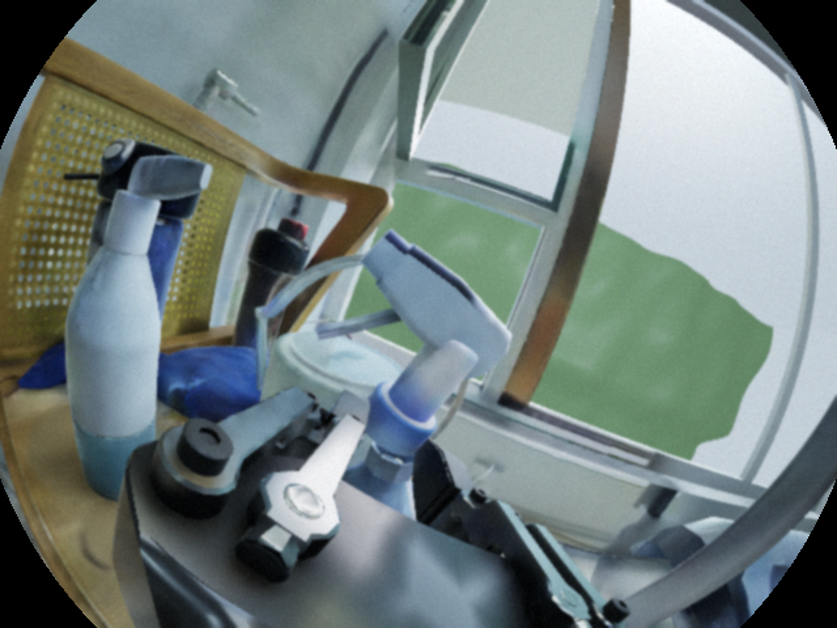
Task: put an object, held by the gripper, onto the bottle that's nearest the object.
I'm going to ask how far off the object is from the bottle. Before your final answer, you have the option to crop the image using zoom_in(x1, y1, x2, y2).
zoom_in(220, 200, 600, 580)
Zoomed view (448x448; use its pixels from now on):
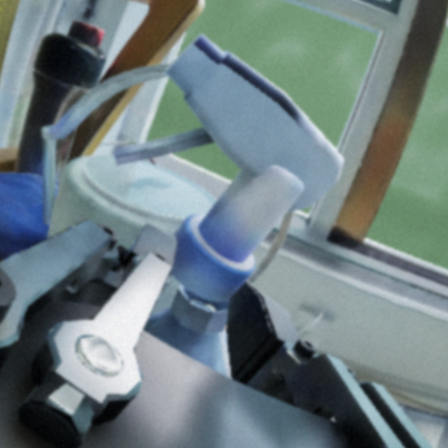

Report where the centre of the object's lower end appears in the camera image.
[198, 270]

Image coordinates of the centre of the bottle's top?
[207, 294]

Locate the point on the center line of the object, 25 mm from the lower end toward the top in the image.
[237, 224]

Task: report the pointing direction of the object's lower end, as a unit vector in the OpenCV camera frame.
[-0.59, 0.79, 0.16]

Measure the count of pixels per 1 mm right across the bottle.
2.3

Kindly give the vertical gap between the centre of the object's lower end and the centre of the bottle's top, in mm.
17.0

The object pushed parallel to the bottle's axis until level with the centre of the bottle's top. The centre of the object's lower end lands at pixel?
[185, 303]

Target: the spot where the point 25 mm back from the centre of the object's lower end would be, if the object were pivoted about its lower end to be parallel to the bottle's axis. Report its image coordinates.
[221, 214]

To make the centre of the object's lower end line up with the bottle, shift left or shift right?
Right

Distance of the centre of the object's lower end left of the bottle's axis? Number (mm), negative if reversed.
+7.3

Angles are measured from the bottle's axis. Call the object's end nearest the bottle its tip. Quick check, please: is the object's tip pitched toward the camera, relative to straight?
No

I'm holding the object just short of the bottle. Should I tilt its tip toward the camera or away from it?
Toward the camera.

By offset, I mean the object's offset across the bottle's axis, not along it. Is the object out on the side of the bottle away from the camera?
No

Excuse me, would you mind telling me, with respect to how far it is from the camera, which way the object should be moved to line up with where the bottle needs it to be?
Farther from the camera
